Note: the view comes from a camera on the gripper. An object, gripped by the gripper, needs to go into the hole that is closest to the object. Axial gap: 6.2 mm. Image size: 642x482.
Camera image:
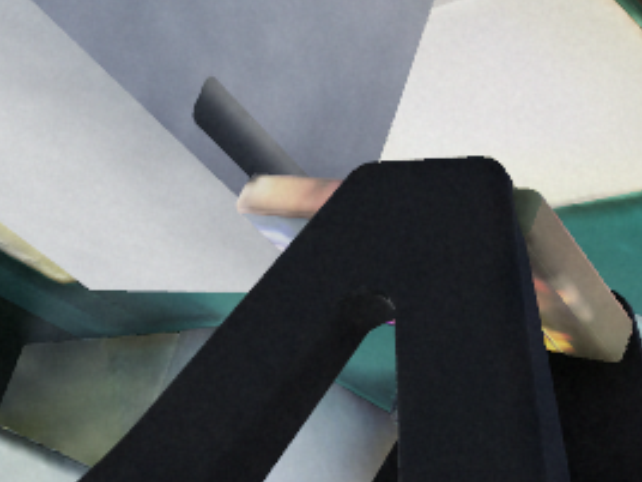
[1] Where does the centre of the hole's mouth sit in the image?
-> (266, 162)

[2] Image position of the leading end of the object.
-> (300, 250)

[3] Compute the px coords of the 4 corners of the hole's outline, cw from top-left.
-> (209, 71), (332, 201), (317, 243), (189, 117)

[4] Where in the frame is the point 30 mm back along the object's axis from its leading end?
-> (551, 277)

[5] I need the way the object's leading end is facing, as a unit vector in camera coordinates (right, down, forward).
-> [-0.74, -0.10, 0.67]

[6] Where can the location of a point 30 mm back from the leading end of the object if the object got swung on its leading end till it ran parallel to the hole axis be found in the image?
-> (560, 246)

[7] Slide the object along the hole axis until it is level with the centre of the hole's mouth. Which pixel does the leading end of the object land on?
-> (256, 250)

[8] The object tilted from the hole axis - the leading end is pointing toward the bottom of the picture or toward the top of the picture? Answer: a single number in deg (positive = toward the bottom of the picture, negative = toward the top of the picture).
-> -5

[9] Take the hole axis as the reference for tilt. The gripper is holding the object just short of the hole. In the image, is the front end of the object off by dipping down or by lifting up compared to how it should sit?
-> up

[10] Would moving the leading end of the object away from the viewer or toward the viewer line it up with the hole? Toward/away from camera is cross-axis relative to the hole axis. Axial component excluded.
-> Away

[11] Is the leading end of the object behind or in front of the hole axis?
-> In front

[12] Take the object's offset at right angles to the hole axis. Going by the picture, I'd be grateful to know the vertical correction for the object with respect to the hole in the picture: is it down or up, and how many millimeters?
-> Up, 9.8 mm

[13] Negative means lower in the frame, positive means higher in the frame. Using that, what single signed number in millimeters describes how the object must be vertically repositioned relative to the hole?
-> +9.8 mm

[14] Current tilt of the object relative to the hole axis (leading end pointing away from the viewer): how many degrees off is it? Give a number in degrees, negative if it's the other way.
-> +3

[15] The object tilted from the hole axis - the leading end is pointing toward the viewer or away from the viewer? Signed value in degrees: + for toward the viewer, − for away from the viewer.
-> -3

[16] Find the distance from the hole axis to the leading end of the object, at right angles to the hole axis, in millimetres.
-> 10.0 mm
